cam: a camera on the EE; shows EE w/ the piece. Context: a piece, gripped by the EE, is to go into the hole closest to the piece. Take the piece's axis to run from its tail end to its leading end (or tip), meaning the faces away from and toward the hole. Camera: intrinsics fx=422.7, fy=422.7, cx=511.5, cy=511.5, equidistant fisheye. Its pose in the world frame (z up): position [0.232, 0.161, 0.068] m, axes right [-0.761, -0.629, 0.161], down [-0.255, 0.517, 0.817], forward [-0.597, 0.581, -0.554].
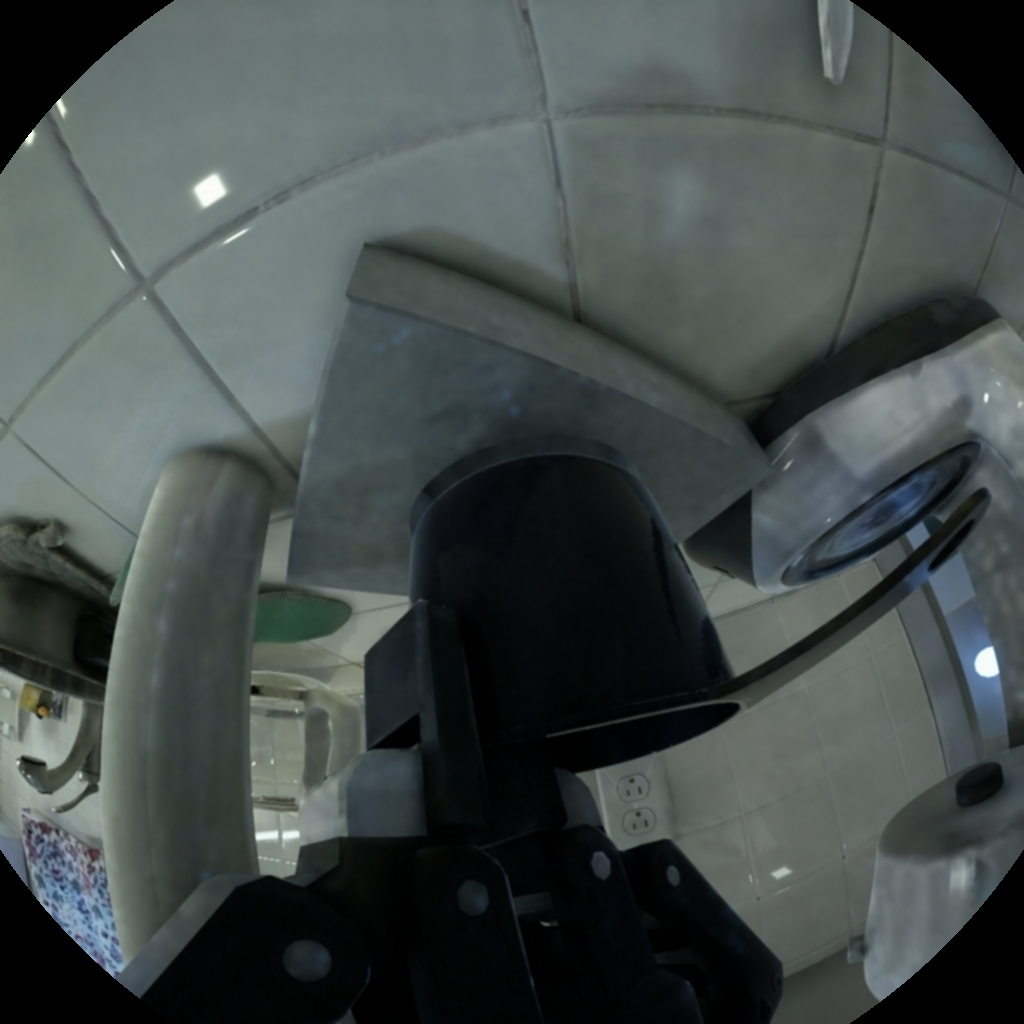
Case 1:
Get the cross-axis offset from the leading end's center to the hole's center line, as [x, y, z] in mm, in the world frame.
[-9.0, 9.0, 0.0]
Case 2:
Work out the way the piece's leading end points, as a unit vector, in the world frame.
[-0.11, 0.08, -0.99]
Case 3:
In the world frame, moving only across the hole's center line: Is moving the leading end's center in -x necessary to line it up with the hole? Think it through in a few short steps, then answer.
Move right ≈ -0.7 mm, along [-0.66, -0.75, 0.00]
Move away from the camera ≈ 12.7 mm, along [-0.75, 0.66, 0.00]
x: -0.7 × -0.66 + 12.7 × -0.75 = -9.1 mm
Answer: yes
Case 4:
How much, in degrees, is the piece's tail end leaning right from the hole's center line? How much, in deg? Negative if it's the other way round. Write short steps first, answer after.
Leading end at (536, 541)
50 mm back along its center line: (571, 713)
If it were straight, that would be at (574, 717)
The difference has a component of 1.9 px left
At about 4.29 px/mm, that's 1.9 / 4.29 = 0.4 mm
Its tail end leans asin(0.4 / 50) = 0° that way
Answer: 0
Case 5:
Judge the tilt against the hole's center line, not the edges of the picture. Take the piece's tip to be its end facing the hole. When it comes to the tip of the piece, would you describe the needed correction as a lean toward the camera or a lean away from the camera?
Toward
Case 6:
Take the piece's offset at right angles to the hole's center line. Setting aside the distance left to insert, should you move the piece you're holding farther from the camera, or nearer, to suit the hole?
Farther
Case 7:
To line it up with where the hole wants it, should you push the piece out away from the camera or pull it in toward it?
Push out
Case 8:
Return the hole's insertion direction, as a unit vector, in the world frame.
[0.00, 0.00, -1.00]
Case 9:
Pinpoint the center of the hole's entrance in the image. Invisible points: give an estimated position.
(528, 519)
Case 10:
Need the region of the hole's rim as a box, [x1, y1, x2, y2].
[409, 435, 641, 573]
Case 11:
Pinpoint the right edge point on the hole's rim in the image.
(641, 494)
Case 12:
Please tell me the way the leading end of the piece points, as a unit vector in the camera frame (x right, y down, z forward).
[-0.13, -0.74, 0.66]
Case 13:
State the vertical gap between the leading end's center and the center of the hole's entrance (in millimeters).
15.8 mm
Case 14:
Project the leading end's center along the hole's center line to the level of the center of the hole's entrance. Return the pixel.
(526, 497)
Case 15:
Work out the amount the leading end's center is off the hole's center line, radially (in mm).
12.7 mm
